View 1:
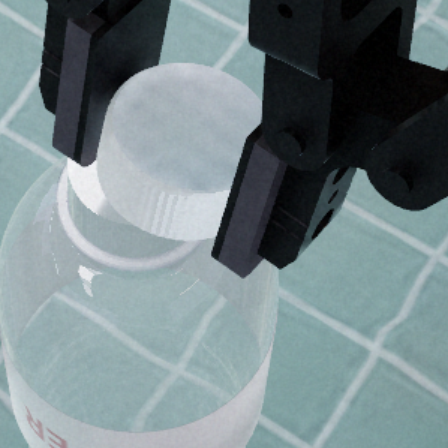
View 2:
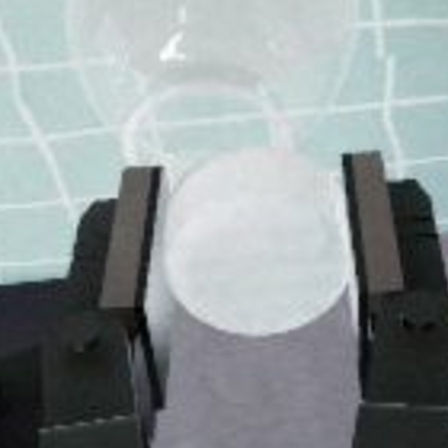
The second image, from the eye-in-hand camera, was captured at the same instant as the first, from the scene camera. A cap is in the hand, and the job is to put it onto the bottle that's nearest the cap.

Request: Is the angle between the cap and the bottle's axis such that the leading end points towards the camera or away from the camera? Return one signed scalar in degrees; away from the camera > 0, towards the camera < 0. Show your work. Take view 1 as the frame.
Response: If it were straight, the cap would be seen about 29° from end-on
It's seen about 38° from end-on
Its back end leans 38 - 29 = 9° away from the camera, so its leading end points towards the camera
=> -9
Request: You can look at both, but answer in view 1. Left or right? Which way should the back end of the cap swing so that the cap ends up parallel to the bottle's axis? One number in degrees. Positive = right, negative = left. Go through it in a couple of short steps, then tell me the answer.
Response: Leading end at (179, 172)
10 mm back along its center line: (188, 138)
If it were straight, that would be at (180, 144)
The difference has a component of 7.3 px right
At about 5.7 px/mm, that's 7.3 / 5.7 = 1.3 mm
Its back end leans asin(1.3 / 10) = 7° that way, so its leading end points left
=> -7
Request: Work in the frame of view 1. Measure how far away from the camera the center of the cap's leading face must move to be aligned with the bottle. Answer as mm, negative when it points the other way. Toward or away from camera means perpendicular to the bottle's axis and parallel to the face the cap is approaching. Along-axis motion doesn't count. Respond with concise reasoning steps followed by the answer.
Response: View 1: leading end at (179, 172), bottle at (136, 162)
View 2: leading end at (256, 217), bottle at (204, 202)
Let g be the gap along the axis, d the offset away from view 1's camera, and s the offset to the right in view 1
s ≈ 7.8 mm
In view 1 it looks -1.8 mm out along the axis: 0.49 g + 0.87 d - 0.02 s = -1.8
In view 2 it looks 2.1 mm out along the axis: 0.75 g - 0.47 d - 0.46 s = 2.1
Solving: g = 4.7 mm, d = -4.6 mm
=> 4.6
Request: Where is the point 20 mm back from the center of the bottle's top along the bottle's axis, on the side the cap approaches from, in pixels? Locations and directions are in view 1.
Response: (136, 105)
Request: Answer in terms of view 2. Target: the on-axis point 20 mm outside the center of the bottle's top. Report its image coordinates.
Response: (201, 295)
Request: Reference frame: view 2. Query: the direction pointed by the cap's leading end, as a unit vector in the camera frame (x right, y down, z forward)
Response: [0.00, -0.56, 0.83]
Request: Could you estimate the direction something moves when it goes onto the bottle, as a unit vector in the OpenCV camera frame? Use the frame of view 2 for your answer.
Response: [0.01, -0.71, 0.71]
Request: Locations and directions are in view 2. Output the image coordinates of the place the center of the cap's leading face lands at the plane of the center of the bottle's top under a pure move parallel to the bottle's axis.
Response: (256, 195)
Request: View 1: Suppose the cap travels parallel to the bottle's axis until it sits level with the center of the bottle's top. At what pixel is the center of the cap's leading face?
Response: (178, 184)
